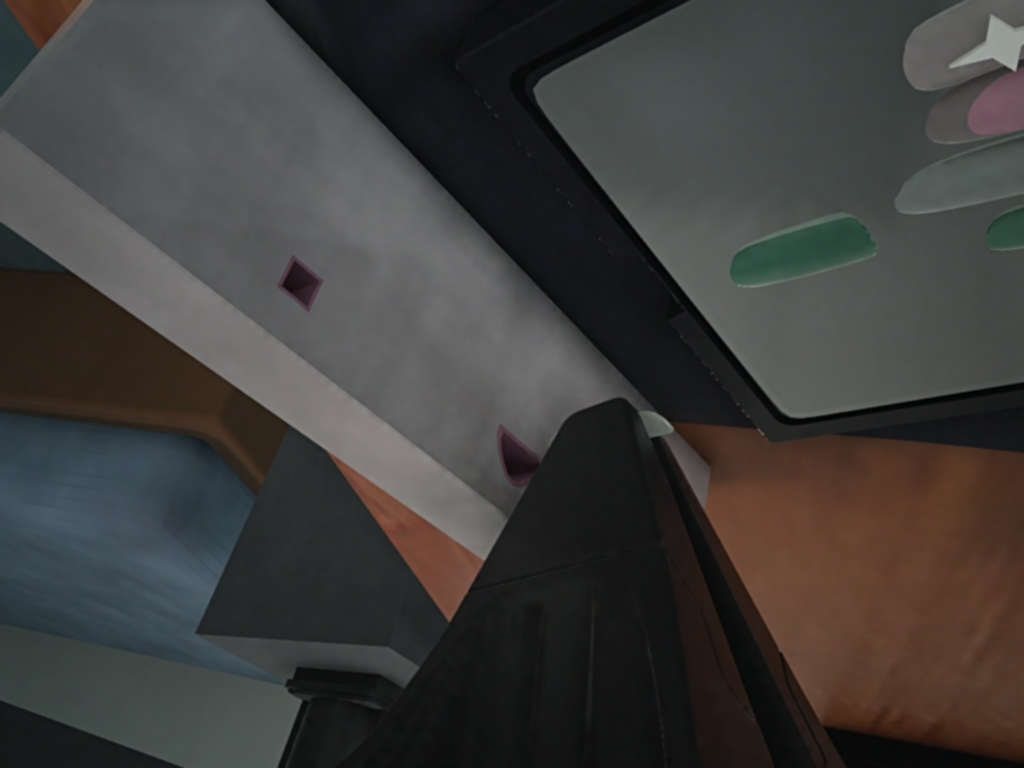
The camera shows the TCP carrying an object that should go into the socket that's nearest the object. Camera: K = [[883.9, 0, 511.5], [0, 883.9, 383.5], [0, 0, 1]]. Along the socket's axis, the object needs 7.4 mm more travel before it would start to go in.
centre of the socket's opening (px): (517, 463)
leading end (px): (550, 447)
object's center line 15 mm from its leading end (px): (629, 432)
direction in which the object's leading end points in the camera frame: [-0.76, 0.19, 0.62]
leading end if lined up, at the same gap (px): (552, 458)
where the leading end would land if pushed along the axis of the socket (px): (515, 453)
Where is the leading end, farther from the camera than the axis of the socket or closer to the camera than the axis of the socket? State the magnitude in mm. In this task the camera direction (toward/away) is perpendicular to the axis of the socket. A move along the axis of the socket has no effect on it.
0 mm
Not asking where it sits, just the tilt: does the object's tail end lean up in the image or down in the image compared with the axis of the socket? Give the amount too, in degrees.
1° up
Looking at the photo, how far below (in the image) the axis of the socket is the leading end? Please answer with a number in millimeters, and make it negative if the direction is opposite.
-2
